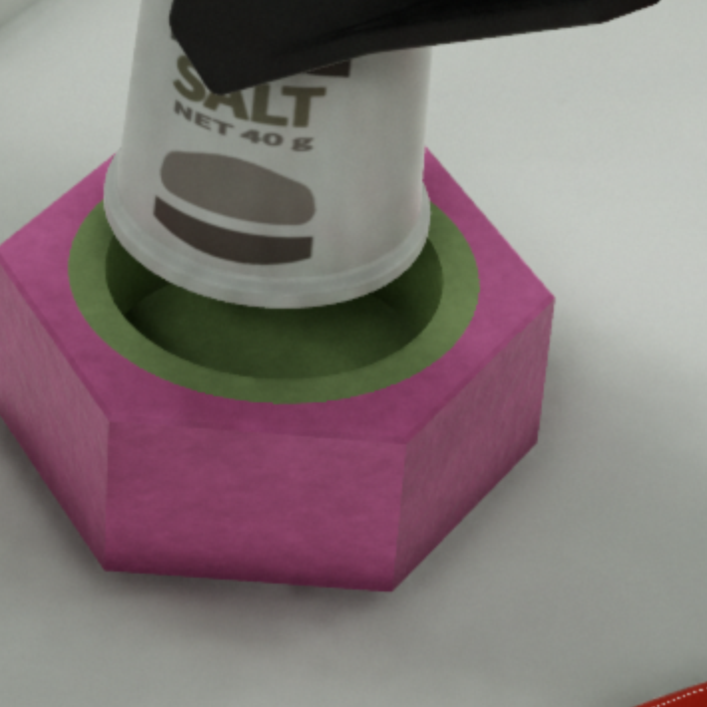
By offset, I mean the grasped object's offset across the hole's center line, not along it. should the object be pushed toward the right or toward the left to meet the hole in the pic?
toward the right
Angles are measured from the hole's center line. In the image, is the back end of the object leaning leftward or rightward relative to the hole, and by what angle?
Rightward, 2°
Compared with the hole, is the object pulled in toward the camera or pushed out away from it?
Pushed out
